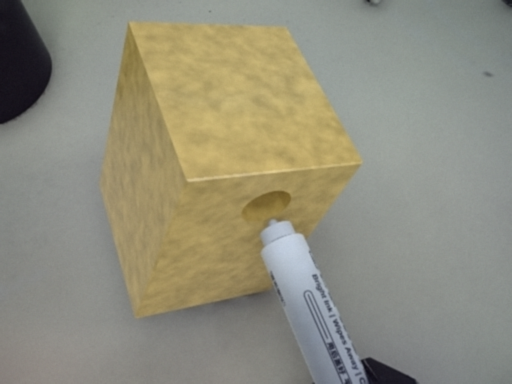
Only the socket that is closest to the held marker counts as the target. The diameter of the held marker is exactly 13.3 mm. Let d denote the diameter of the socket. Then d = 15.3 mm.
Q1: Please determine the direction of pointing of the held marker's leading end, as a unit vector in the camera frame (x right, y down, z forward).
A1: [-0.37, -0.85, 0.37]
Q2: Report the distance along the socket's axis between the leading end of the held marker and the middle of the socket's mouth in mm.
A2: 2 mm
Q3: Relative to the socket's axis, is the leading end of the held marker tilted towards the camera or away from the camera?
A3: Towards
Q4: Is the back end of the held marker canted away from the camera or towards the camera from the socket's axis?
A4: Away
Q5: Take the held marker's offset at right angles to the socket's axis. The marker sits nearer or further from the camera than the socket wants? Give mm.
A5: Further, 4 mm.
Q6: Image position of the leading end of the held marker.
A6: (271, 219)
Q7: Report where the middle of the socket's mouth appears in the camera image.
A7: (266, 206)
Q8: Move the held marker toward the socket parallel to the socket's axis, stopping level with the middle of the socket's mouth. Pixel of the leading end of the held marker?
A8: (268, 212)
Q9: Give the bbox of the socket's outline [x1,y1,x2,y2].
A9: [241, 190, 290, 221]
